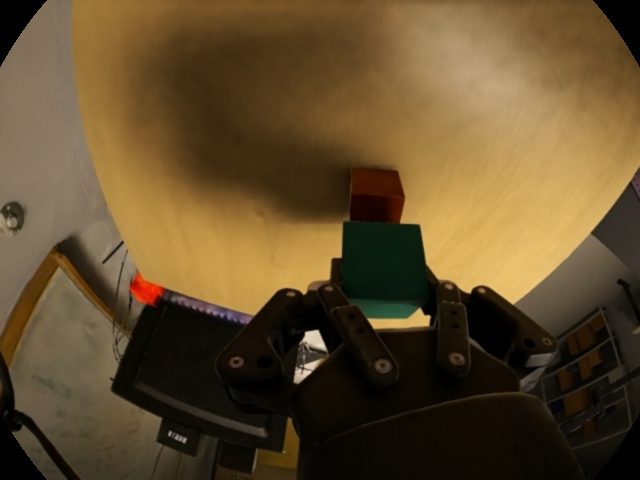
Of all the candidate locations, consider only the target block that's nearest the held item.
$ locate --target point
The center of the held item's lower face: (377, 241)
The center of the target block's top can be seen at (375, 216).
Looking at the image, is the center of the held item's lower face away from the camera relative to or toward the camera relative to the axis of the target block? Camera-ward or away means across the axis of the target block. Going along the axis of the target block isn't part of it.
Away

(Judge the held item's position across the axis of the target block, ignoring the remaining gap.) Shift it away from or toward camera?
Toward

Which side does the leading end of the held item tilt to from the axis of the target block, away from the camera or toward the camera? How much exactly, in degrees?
14° toward

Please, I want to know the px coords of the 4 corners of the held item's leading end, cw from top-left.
(342, 220), (420, 223), (403, 257), (341, 255)

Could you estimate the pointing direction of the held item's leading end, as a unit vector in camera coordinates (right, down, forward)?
[0.08, -0.86, 0.50]

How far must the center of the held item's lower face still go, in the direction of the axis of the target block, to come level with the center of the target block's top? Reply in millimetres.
18.8 mm

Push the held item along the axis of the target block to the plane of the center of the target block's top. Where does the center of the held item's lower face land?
(376, 223)

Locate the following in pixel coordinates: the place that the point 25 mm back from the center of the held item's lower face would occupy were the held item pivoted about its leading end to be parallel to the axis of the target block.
(378, 269)
